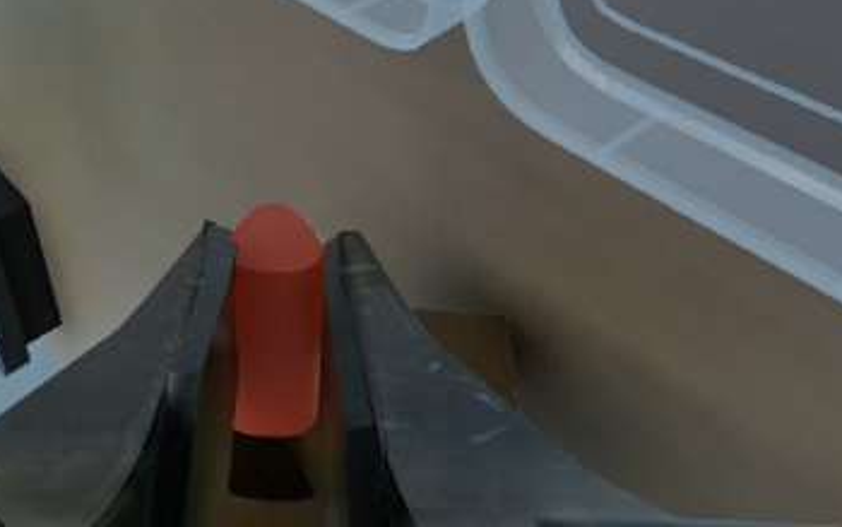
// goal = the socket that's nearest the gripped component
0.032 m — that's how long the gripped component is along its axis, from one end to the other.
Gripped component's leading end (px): (270, 401)
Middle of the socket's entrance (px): (270, 443)
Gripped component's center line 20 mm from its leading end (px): (272, 306)
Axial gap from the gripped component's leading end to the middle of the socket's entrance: 6.3 mm
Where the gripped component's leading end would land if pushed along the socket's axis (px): (266, 420)
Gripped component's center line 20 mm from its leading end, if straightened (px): (286, 333)
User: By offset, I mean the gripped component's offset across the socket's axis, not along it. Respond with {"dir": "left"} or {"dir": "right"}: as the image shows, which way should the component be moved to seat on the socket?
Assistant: {"dir": "right"}
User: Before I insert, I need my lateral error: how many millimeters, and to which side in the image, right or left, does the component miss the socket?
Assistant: 1.4 mm, left
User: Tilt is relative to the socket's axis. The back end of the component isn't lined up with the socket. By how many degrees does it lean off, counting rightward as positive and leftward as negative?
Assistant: -7°
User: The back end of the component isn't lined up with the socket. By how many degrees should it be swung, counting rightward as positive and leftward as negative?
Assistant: +7°
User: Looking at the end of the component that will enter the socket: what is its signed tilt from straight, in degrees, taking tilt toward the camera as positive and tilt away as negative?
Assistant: 10°
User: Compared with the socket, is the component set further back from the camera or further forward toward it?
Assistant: Further back
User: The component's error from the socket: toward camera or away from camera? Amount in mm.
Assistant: Away from camera, 3.1 mm.
